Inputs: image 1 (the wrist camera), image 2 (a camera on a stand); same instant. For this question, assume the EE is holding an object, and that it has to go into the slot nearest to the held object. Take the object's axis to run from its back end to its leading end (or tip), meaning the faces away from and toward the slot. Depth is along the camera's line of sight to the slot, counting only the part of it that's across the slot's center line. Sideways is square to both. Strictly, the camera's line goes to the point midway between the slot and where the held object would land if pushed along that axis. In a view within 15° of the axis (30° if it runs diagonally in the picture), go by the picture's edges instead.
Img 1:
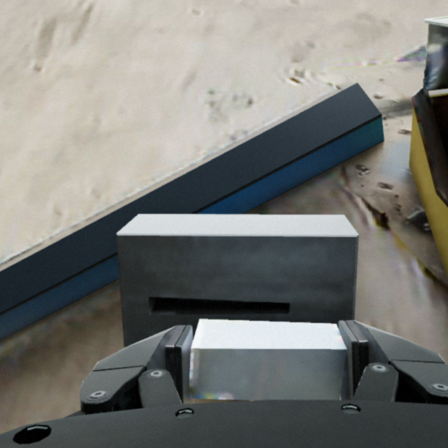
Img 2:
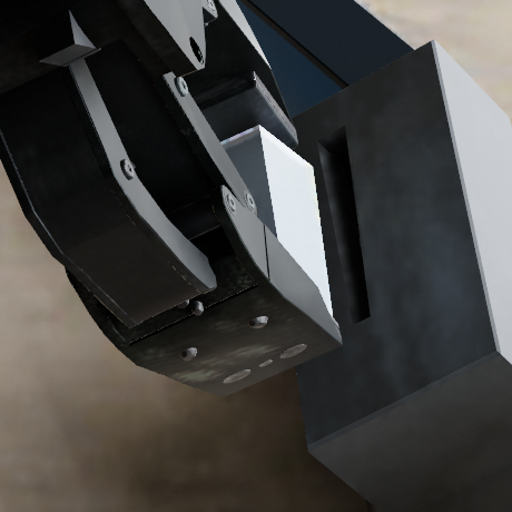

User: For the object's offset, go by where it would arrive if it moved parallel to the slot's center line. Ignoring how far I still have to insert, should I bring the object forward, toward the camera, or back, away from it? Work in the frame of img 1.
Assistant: I should bring it back.

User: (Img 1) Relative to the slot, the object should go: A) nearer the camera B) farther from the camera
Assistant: B

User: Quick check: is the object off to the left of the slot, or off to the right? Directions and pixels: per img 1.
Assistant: It's off to the right.

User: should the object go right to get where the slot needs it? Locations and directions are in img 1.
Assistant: no
